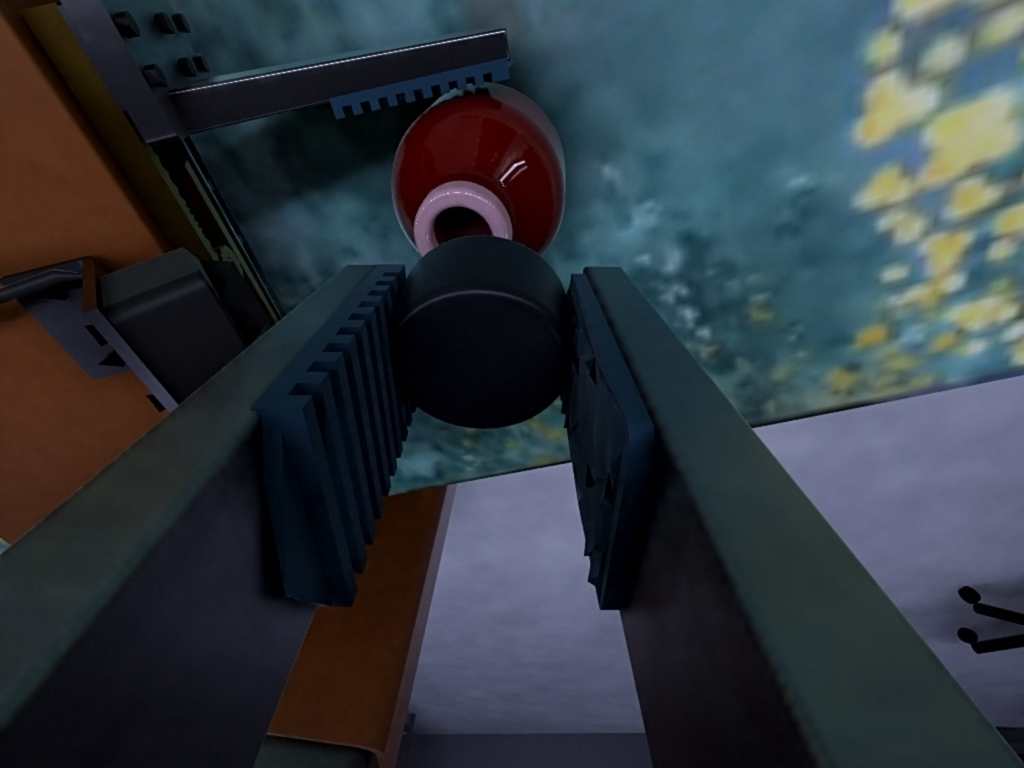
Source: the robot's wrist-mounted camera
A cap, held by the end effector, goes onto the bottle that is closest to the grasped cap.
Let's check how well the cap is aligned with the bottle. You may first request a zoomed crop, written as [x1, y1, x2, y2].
[310, 20, 680, 390]
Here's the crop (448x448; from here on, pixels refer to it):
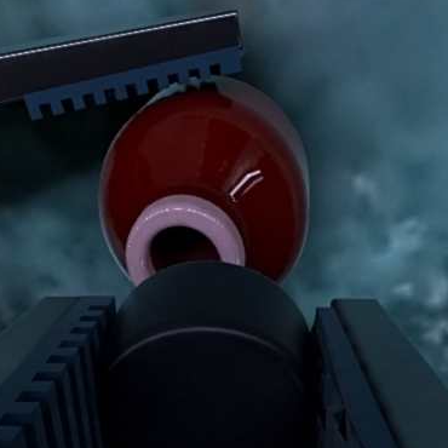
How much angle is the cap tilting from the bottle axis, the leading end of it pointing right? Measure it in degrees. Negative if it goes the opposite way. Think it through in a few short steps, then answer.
Leading end at (211, 354)
10 mm back along its center line: (207, 401)
If it were straight, that would be at (200, 400)
The difference has a component of 6.9 px right
At about 8.55 px/mm, that's 6.9 / 8.55 = 0.8 mm
Its tail end leans asin(0.8 / 10) = 5° that way, so its leading end points left
So: -5
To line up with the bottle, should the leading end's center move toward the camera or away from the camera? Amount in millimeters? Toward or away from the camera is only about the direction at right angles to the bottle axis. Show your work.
Leading end at (211, 354), bottle at (182, 267)
Gap along the axis ≈ 35.7 mm
Pushed straight on, it lands at (238, 246)
Its miss has a component of 39.1 px toward the camera
Scale that way ≈ 5.25 px/mm
Offset = 39.1 / 5.25 = 7.4 mm
So: 7.4 mm away
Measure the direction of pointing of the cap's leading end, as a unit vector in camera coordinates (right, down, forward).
[0.01, -0.67, 0.75]
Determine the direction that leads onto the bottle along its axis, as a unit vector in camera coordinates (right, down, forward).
[0.09, -0.65, 0.76]
